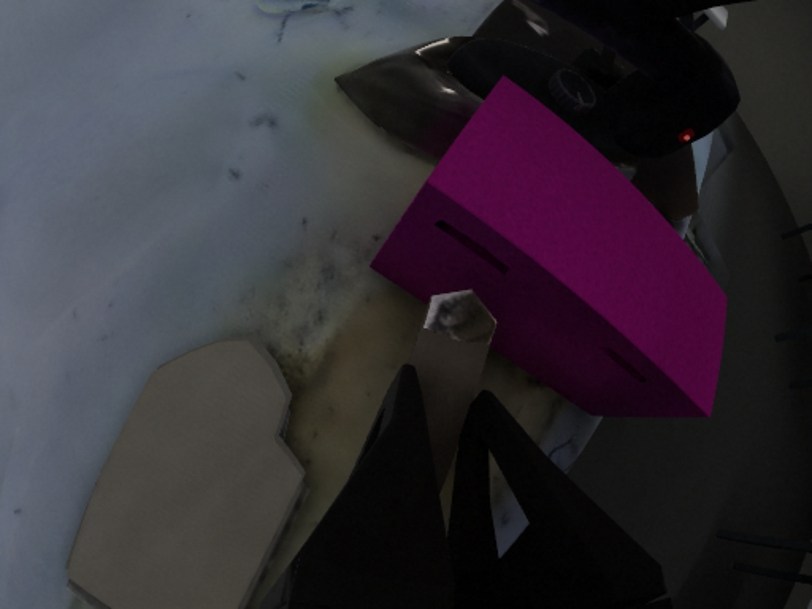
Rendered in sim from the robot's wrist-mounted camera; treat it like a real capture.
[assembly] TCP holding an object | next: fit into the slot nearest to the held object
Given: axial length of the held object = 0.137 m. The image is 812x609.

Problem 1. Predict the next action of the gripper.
Swing the object's rear end 11° left and 11° towards the camera, pivoting on its leading end. Move the object 5.1 mm left and 15.3 mm towards the camera. Then guide it straight in.
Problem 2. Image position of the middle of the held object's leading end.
[470, 289]
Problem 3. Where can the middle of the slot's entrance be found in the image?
[474, 247]
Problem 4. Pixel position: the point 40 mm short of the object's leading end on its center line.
[433, 406]
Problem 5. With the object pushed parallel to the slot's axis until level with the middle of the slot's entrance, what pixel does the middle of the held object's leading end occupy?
[477, 275]
